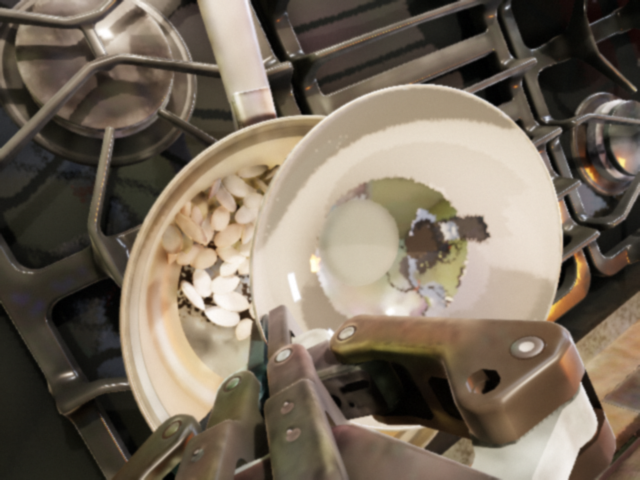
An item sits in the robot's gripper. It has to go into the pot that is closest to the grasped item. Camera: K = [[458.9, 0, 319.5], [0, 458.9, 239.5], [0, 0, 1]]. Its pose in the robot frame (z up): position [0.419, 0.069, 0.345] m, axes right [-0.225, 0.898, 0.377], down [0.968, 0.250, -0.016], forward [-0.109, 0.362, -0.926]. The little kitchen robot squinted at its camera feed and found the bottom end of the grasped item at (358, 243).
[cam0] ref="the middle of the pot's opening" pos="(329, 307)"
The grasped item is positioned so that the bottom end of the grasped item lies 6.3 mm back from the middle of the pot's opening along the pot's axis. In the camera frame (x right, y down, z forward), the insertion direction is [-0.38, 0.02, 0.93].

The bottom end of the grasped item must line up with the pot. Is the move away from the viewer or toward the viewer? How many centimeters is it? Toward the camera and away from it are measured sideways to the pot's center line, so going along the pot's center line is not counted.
toward, 0.80 cm
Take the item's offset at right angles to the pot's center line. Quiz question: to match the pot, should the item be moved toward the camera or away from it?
Toward it
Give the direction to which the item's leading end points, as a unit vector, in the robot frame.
[-0.16, 0.03, -0.99]
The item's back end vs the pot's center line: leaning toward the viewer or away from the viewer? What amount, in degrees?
toward, 3°
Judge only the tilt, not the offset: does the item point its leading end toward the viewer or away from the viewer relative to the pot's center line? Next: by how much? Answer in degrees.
away, 3°
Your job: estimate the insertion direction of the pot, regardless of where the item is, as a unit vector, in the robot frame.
[0.00, 0.00, -1.00]
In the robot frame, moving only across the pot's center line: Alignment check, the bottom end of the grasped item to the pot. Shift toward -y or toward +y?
-y
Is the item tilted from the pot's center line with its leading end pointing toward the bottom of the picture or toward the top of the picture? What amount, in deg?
up, 9°
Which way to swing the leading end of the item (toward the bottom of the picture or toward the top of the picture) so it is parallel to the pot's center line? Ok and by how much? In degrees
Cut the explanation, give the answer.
down, 9°
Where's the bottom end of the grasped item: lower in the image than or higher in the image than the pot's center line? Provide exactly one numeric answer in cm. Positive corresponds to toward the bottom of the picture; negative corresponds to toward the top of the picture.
-3.15
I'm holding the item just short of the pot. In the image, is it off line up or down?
up
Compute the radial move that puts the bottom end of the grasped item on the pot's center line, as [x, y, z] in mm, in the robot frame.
[32.1, -4.6, 0.0]
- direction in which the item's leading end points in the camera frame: [-0.31, -0.13, 0.94]
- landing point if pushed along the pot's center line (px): (352, 243)
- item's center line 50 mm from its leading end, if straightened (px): (421, 241)
